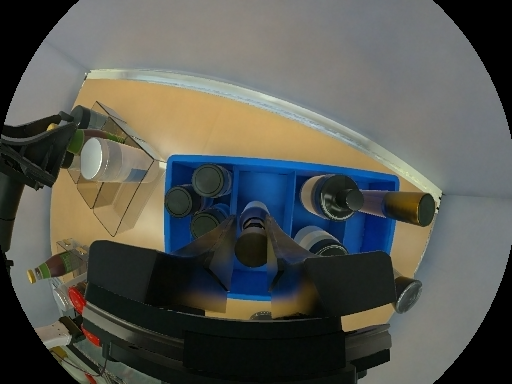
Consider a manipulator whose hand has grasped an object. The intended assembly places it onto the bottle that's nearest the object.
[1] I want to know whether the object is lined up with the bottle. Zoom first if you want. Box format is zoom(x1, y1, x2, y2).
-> zoom(210, 180, 310, 280)
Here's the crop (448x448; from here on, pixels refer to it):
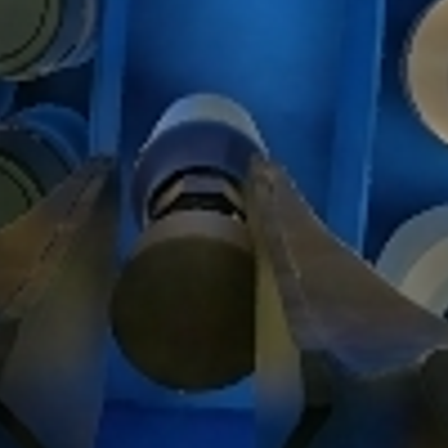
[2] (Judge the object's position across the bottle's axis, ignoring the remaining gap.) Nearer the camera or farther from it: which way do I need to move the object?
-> Nearer the camera.
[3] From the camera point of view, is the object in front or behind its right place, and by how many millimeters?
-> Behind, 3.3 mm
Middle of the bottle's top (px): (201, 240)
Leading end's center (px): (198, 282)
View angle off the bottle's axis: 15.0°
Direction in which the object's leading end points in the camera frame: [0.02, -0.03, 1.00]
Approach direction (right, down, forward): [0.01, -0.03, 1.00]
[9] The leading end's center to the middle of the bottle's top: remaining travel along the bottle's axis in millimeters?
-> Unclear when looking along the axis: roughly 9 to 26 mm. A look from the side would help.
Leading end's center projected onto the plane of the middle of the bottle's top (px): (199, 256)
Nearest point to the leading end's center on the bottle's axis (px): (199, 264)
